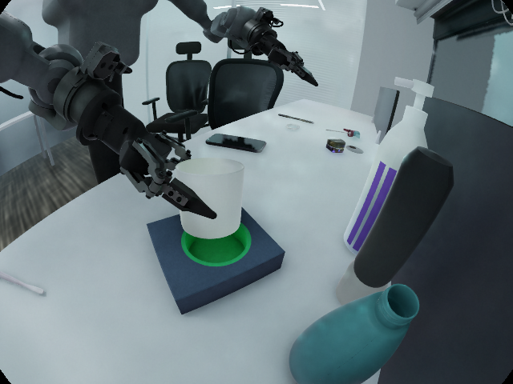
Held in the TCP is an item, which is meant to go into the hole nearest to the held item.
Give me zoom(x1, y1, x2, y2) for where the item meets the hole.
zoom(140, 140, 300, 300)
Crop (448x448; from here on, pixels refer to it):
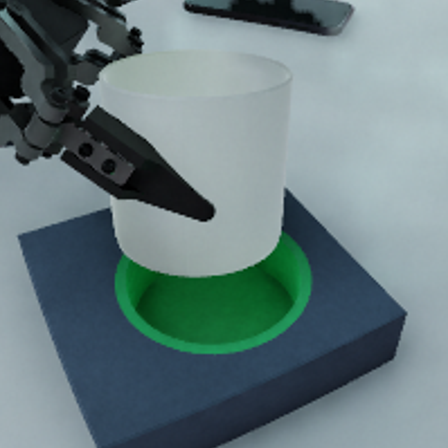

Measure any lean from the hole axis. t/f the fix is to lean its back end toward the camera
true

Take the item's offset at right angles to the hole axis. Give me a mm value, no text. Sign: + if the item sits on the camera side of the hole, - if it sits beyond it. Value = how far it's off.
-17

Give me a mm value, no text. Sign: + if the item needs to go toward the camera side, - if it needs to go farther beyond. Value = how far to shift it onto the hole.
17

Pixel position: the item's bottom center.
(198, 233)

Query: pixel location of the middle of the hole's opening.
(212, 274)

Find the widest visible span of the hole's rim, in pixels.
175 px

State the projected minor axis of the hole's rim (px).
126 px

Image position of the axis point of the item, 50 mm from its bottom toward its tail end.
(196, 131)

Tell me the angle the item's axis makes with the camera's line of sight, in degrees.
60°

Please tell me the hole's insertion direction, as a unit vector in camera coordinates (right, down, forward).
[-0.09, 0.83, 0.55]

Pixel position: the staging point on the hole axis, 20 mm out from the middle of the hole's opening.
(211, 242)

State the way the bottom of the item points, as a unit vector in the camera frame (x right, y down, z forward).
[-0.07, 0.93, 0.36]

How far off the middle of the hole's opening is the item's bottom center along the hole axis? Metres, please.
0.010 m

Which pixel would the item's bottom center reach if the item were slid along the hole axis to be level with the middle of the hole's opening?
(199, 248)

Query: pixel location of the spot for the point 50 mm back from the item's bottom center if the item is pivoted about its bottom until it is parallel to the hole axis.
(193, 143)
